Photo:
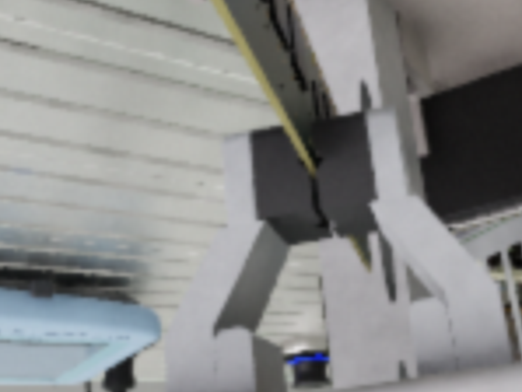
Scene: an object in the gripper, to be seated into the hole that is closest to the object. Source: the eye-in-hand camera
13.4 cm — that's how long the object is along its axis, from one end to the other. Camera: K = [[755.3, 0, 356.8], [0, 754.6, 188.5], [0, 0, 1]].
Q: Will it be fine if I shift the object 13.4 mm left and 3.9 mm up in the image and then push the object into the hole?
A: No. Tilt the object's back end 16° left, pivoting on its leading end. Then make that move, and slide it straight in.
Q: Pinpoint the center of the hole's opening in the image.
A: (386, 254)
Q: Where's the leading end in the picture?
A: (363, 218)
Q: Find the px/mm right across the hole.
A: 2.8
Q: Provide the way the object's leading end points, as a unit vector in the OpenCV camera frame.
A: [0.15, 0.34, 0.93]
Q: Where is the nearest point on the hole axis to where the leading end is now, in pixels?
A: (319, 211)
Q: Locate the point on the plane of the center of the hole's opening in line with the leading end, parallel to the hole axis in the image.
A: (425, 261)
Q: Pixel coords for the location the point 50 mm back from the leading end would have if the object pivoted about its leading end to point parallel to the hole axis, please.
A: (266, 150)
